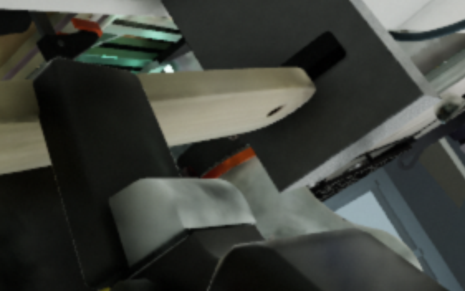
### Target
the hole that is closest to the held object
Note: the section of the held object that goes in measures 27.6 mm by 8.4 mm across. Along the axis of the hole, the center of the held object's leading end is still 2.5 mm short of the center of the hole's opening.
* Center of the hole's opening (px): (303,67)
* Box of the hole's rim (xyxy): [261, 28, 348, 105]
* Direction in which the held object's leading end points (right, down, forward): [0.56, 0.09, 0.82]
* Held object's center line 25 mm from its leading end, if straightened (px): (267,95)
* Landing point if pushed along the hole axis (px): (295,98)
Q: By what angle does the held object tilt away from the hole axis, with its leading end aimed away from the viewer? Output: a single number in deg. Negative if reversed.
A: -4
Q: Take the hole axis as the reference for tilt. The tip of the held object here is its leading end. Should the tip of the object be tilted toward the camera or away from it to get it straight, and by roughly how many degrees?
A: Away from the camera, 4°
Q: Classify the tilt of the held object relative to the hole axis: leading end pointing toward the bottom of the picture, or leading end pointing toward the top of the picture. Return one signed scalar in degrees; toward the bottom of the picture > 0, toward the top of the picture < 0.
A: -4
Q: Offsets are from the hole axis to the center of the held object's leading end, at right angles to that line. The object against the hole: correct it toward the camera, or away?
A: toward the camera
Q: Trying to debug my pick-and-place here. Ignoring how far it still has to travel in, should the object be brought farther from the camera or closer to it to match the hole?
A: Closer
